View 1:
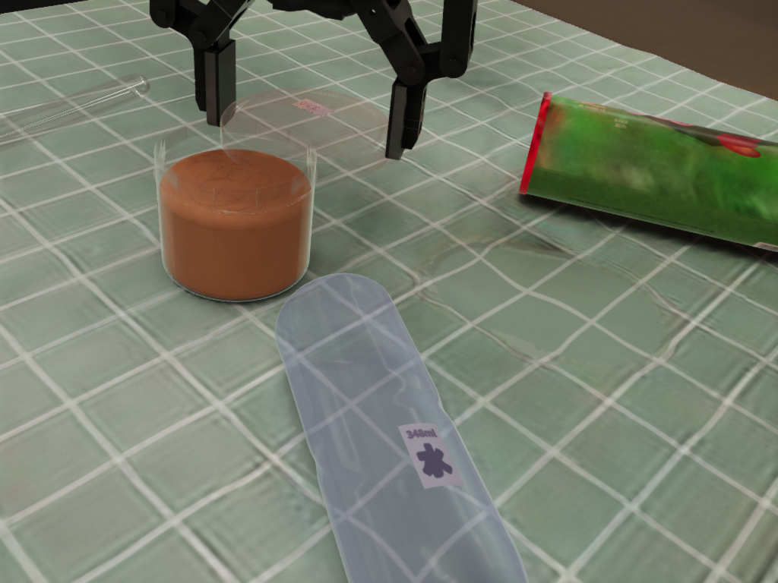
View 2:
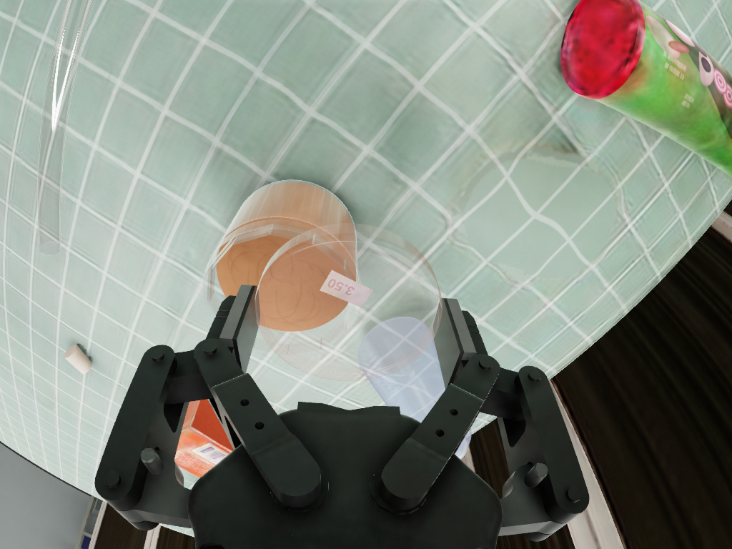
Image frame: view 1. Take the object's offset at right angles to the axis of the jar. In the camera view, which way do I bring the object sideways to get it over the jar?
To the left
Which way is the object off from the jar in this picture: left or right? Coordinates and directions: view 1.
right
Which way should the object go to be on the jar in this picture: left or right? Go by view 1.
left
